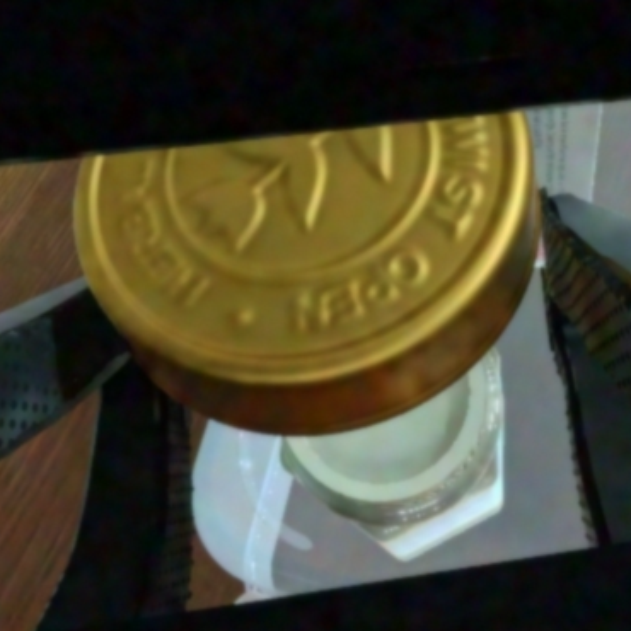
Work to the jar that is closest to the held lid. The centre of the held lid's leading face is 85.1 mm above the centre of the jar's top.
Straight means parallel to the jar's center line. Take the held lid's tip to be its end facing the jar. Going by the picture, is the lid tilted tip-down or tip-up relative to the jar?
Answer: tip-down

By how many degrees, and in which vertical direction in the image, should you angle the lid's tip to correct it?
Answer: 6.6° up

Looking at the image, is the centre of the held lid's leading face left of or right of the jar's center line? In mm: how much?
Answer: 6 mm right

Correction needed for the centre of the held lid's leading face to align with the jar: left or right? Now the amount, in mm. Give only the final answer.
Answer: 6 mm left

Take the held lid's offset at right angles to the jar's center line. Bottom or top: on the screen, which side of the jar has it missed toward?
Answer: bottom

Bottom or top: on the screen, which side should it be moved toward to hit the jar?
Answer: top
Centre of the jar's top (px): (379, 387)
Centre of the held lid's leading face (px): (317, 215)
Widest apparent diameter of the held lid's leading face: 444 px
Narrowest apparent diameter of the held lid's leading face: 381 px
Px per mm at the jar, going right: 5.9
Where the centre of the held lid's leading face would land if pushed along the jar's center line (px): (415, 422)
